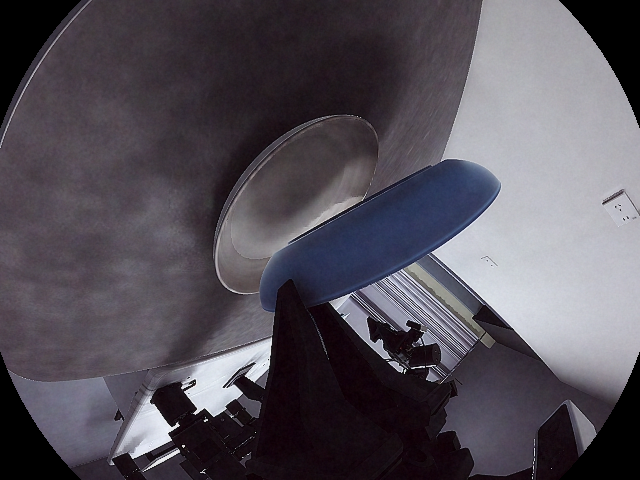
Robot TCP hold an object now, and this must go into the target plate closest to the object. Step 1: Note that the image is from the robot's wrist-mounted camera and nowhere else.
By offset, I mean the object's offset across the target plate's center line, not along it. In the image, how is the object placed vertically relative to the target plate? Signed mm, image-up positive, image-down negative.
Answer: +34 mm
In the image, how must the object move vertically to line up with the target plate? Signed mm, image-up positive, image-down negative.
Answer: -34 mm
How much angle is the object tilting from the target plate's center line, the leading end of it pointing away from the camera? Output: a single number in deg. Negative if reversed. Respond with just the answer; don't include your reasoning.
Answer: -20
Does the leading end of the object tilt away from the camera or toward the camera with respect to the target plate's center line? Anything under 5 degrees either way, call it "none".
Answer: Toward
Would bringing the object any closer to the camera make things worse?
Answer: Yes
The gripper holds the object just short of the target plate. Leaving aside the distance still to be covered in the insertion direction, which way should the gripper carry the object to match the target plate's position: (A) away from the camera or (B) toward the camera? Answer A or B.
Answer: A
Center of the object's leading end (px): (358, 203)
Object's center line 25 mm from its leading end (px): (374, 232)
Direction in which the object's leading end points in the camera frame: [-0.48, -0.87, -0.05]
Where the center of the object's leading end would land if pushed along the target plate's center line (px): (324, 178)
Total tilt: 30 degrees
